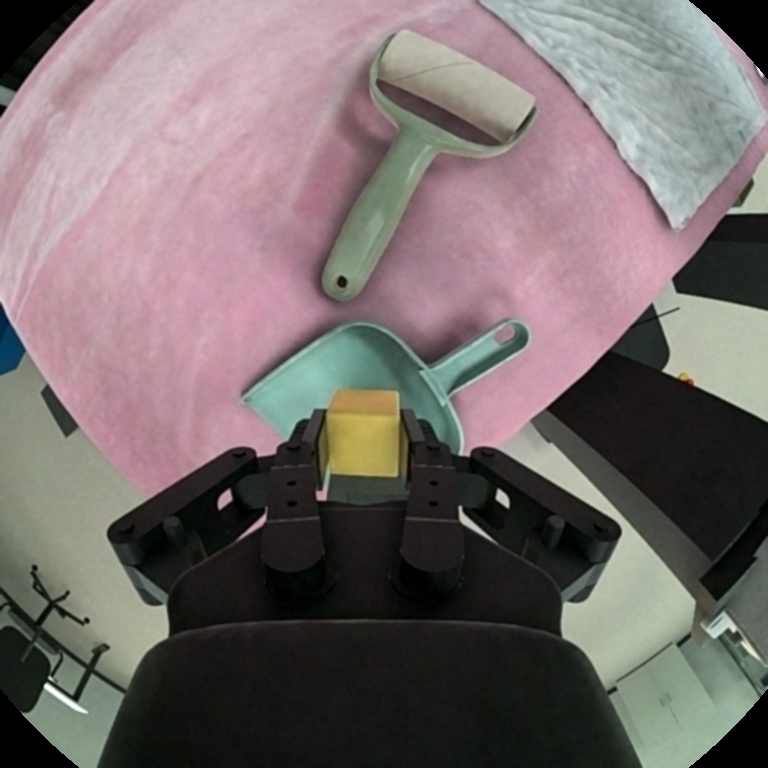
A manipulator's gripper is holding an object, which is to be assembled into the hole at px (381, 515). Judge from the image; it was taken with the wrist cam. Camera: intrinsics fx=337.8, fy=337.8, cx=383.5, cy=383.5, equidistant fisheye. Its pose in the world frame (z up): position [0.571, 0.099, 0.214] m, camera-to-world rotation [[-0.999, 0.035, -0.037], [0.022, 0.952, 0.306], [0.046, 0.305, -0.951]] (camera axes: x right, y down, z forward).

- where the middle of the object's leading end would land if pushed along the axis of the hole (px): x=365, y=490
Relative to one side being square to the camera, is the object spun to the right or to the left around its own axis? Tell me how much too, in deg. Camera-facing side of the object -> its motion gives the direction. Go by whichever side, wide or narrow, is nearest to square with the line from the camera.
4 degrees left
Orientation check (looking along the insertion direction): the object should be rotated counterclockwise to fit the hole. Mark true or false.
True
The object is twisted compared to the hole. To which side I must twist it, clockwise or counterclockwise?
Counterclockwise
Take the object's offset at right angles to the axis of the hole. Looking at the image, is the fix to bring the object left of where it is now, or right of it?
The fix is to bring it right.
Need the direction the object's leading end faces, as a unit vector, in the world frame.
[0.04, 1.00, 0.00]
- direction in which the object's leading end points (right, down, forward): [-0.02, 0.95, 0.30]
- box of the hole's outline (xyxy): [343, 493, 422, 540]
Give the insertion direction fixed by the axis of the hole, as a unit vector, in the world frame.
[0.05, 1.00, 0.00]
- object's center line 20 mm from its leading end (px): x=365, y=422
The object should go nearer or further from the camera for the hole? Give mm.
Nearer, 20.9 mm.
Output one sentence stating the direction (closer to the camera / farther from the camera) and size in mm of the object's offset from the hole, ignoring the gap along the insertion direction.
The object is 20.9 mm farther from the camera.
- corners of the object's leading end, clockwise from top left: x=339, y=442, x=397, y=444, x=398, y=478, x=328, y=475
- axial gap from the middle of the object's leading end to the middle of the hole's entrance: 19.2 mm
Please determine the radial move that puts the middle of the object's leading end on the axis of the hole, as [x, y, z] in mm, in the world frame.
[-7.2, 0.3, 21.1]
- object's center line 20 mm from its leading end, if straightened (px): x=366, y=423
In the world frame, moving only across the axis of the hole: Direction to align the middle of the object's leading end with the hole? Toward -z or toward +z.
+z
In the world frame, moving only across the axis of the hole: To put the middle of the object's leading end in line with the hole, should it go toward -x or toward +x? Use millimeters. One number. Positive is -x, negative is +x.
7.2
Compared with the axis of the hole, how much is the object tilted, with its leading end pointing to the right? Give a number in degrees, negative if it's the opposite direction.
0
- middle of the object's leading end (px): x=365, y=459
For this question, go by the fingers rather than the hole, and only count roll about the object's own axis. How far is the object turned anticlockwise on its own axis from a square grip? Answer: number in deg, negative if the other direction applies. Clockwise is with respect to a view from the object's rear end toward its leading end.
-4
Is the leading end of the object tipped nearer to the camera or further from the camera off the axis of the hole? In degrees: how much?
0 degrees
